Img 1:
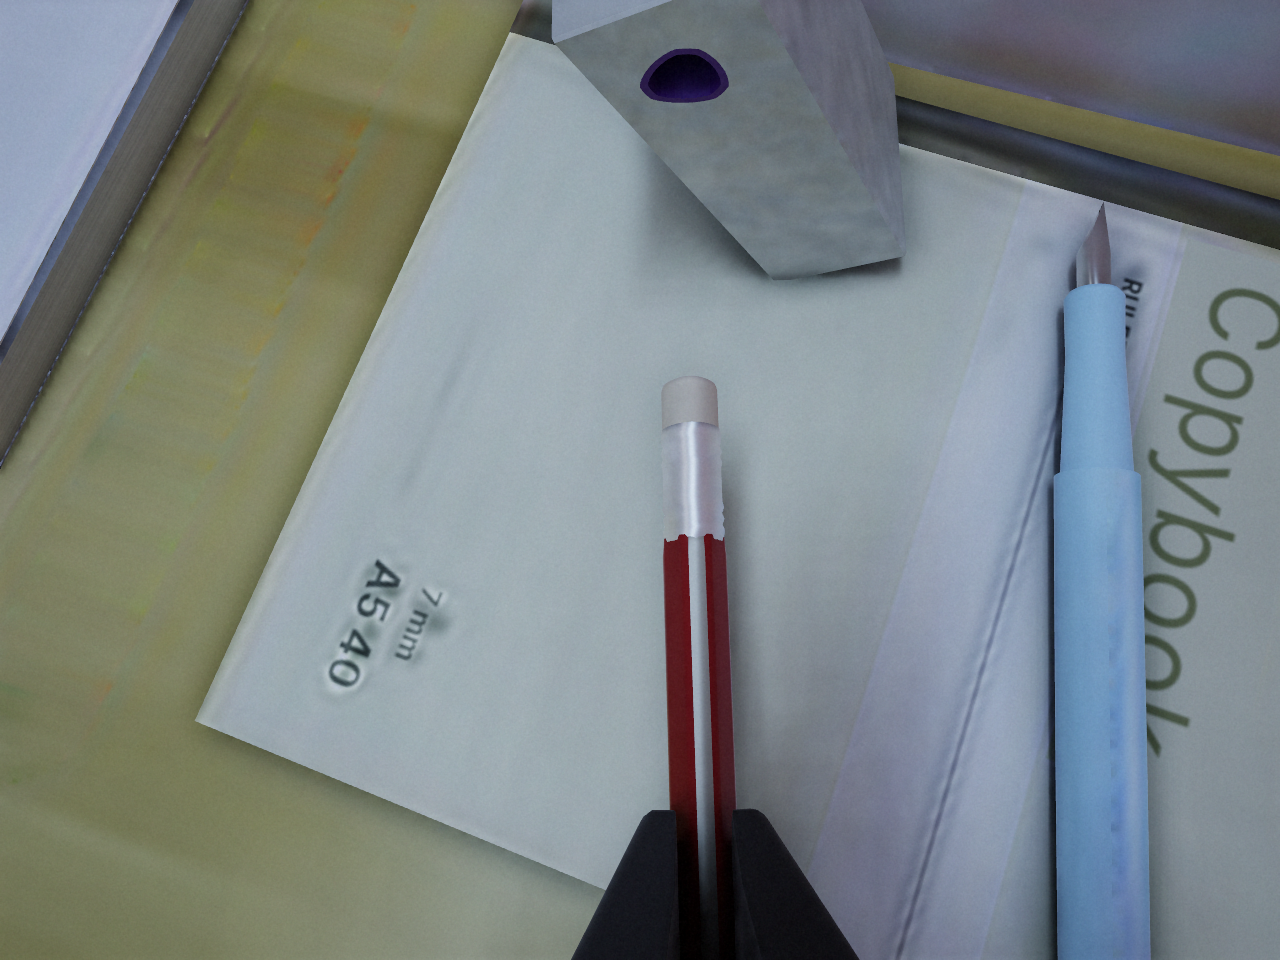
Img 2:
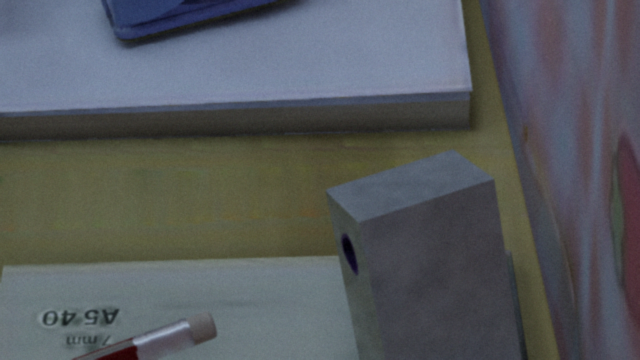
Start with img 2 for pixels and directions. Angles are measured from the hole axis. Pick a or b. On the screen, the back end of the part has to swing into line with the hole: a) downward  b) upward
b

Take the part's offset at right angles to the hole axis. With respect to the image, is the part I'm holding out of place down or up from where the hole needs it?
down

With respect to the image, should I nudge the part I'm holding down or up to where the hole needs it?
up

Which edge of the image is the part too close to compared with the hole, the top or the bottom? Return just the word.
bottom

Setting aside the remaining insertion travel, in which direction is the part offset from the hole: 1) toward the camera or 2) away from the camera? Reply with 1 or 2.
2

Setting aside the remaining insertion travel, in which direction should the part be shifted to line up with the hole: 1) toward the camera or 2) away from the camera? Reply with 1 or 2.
1
